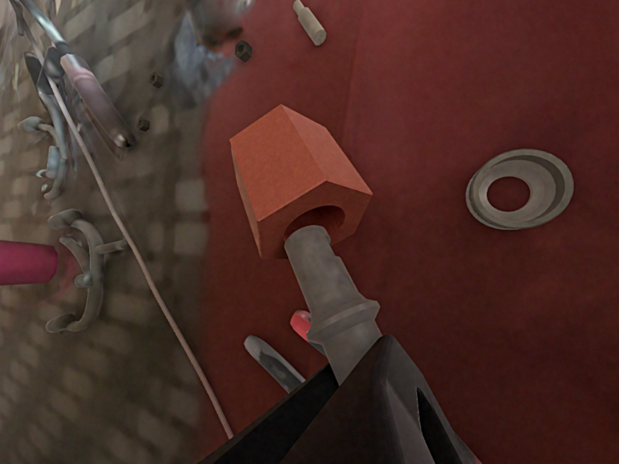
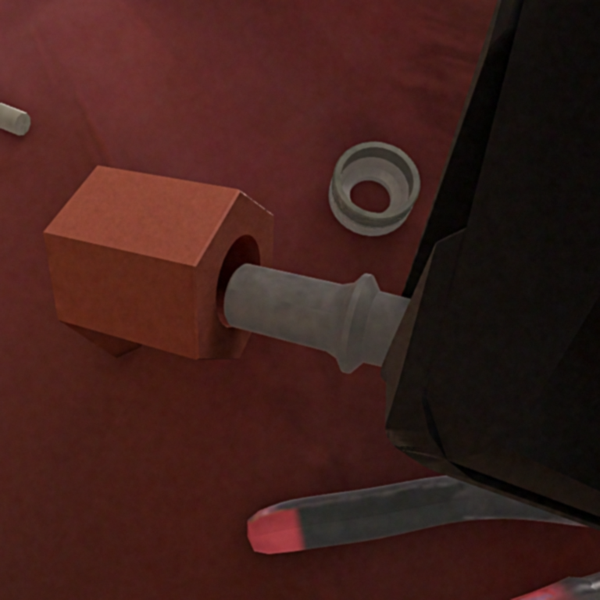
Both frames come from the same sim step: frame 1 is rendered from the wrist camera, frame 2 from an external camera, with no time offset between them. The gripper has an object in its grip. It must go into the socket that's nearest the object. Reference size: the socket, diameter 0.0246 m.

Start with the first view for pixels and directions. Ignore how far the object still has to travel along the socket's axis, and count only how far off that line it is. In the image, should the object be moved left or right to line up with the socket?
Right
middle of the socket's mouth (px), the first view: (315, 228)
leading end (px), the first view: (304, 237)
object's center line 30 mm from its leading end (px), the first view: (340, 316)
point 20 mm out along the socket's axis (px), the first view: (338, 275)
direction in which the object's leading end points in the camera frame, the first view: [-0.38, -0.79, 0.49]
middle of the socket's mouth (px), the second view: (239, 281)
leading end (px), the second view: (237, 294)
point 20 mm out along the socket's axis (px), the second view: (311, 297)
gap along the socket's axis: 1.9 mm
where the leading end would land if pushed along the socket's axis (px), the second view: (230, 292)
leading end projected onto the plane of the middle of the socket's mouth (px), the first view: (302, 233)
